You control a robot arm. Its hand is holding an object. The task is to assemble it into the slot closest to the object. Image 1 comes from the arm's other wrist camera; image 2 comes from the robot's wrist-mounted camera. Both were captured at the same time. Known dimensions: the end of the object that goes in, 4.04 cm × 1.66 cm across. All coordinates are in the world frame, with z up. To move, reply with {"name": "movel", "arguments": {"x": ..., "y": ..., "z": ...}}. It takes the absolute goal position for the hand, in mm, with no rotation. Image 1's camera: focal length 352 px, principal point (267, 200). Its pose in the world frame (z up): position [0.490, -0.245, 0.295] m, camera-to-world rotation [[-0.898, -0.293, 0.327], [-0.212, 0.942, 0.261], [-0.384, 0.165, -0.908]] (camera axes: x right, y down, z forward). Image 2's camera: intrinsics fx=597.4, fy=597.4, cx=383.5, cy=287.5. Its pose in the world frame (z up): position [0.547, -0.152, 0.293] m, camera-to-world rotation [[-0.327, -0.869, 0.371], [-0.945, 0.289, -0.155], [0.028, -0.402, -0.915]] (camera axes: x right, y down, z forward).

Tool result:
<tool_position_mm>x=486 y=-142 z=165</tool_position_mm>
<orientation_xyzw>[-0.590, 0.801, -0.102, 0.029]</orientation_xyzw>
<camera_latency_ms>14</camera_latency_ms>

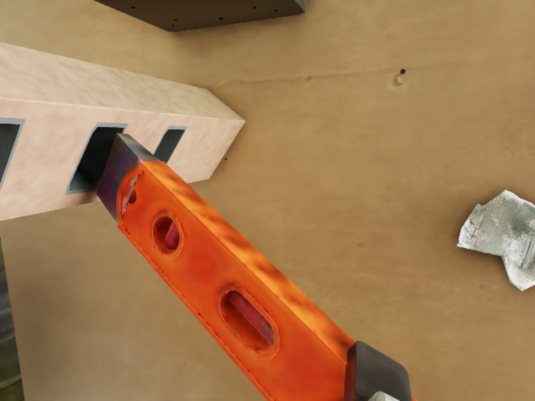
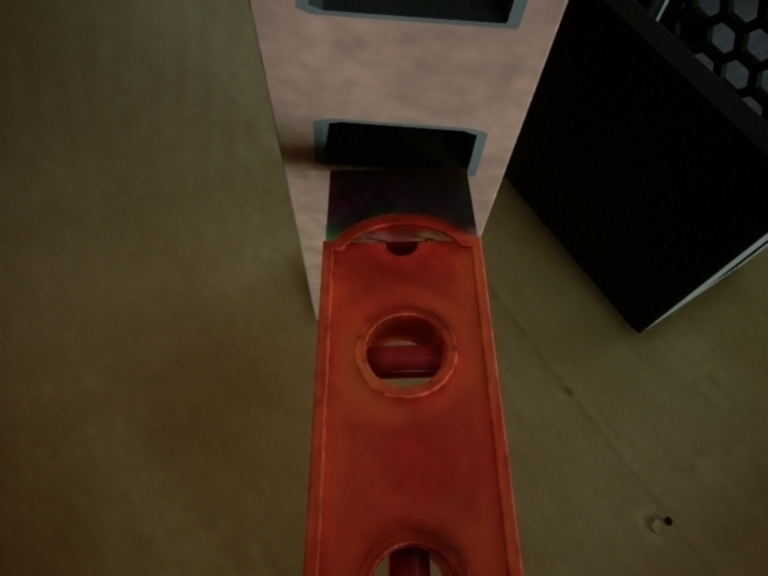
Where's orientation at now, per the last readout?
[-0.590, 0.801, -0.102, 0.029]
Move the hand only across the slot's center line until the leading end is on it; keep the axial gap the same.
{"name": "movel", "arguments": {"x": 486, "y": -141, "z": 171}}
